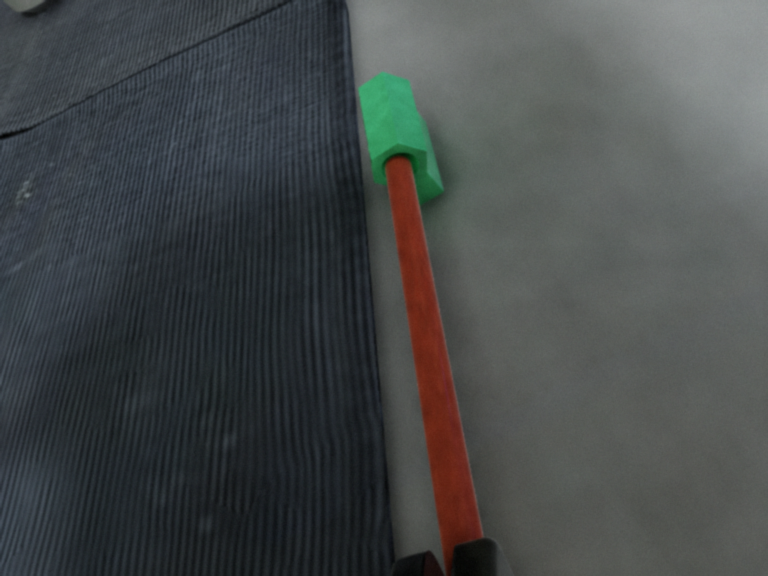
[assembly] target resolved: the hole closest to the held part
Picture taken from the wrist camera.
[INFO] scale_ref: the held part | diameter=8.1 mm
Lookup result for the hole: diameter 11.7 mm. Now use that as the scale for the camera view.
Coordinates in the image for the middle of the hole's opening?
x=400, y=167
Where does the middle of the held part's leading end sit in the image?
x=397, y=165
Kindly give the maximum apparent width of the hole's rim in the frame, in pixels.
38 px
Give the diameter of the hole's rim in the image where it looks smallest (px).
28 px
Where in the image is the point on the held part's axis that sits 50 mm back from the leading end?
x=419, y=288
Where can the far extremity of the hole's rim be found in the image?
x=402, y=180
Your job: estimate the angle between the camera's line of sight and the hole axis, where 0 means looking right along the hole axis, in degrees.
44 degrees
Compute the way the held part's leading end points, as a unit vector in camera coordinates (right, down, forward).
[-0.09, -0.75, 0.66]
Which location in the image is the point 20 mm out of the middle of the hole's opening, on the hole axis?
x=410, y=214
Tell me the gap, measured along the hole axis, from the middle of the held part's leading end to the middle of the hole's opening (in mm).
1.1 mm
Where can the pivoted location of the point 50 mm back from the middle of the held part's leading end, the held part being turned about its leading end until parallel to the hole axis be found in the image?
x=426, y=298
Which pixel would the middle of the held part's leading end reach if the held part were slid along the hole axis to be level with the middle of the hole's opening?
x=397, y=163
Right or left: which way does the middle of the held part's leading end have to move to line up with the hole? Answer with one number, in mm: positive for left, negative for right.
-0.5
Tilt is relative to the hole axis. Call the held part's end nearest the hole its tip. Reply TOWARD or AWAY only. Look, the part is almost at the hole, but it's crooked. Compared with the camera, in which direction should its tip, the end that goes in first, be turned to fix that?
TOWARD
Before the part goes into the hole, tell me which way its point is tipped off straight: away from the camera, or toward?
Away
